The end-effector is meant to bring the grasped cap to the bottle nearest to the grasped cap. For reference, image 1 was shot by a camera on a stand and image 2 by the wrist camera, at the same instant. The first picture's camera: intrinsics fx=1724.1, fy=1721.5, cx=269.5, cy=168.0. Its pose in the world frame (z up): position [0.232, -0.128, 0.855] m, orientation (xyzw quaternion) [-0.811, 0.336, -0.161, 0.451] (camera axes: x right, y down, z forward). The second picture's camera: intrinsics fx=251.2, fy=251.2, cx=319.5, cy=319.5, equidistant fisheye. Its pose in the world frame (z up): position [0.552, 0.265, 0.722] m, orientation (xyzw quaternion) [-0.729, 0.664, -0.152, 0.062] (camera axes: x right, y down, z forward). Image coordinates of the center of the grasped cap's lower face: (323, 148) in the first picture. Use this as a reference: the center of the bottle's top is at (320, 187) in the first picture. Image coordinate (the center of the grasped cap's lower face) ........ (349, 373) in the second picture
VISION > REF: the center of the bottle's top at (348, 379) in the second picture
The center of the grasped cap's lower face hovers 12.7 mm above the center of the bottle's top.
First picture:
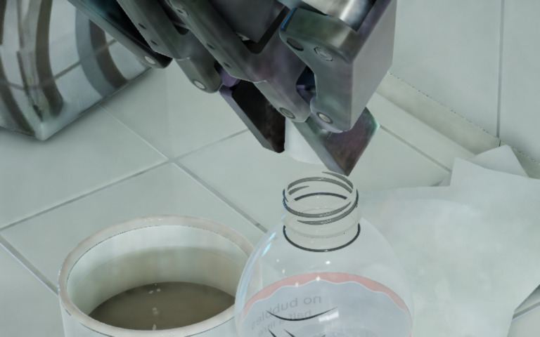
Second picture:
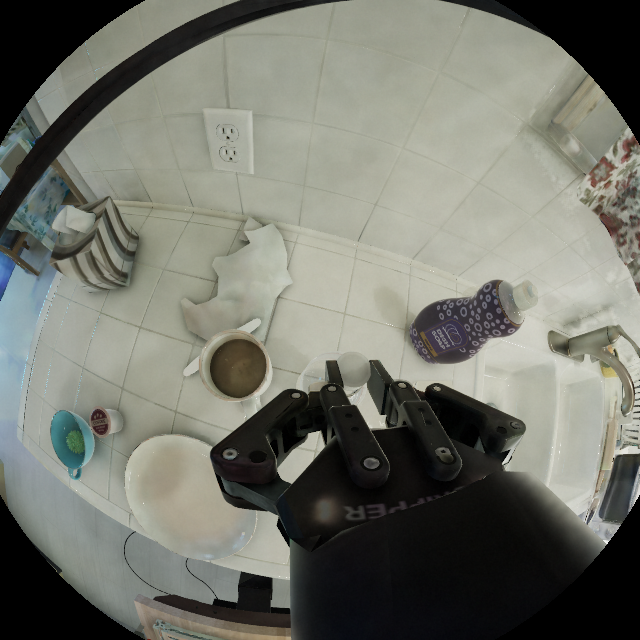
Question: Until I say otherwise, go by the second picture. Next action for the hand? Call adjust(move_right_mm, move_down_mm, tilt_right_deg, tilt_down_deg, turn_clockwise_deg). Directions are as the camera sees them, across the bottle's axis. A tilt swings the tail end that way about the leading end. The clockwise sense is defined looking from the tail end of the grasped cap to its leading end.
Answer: adjust(1.9, 4.1, 3, 7, 0)
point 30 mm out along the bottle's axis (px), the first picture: (317, 110)
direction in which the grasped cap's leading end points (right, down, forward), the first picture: [0.00, 0.90, 0.43]
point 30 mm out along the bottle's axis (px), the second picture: (359, 376)
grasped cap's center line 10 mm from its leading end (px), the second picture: (352, 369)
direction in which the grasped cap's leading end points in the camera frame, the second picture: [-0.08, 0.41, 0.91]
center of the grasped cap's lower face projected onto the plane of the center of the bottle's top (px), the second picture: (345, 374)
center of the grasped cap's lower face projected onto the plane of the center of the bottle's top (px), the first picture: (324, 180)
